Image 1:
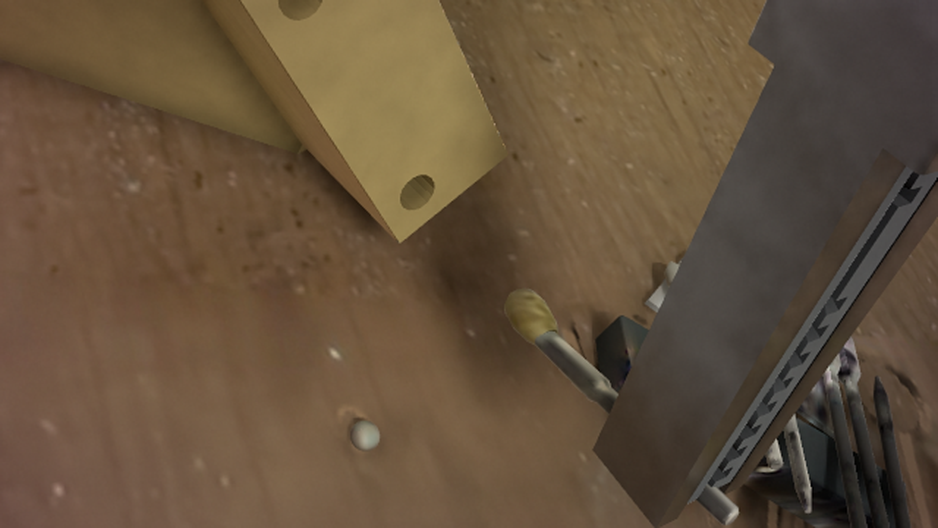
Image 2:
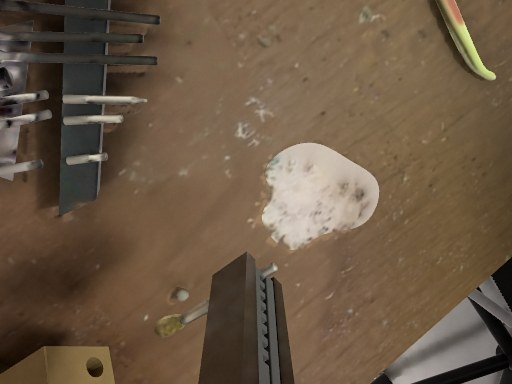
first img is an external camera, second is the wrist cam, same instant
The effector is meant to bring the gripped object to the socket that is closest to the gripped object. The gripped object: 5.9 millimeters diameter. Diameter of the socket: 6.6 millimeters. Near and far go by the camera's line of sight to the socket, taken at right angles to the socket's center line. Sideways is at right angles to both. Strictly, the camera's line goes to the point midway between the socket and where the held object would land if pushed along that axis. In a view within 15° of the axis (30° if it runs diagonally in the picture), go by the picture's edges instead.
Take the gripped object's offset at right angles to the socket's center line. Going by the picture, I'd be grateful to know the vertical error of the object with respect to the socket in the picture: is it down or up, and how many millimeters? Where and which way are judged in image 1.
Down, 1.6 mm
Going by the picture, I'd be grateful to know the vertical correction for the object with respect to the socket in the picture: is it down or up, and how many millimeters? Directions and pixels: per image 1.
Up, 1.6 mm
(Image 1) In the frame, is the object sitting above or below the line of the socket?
Below
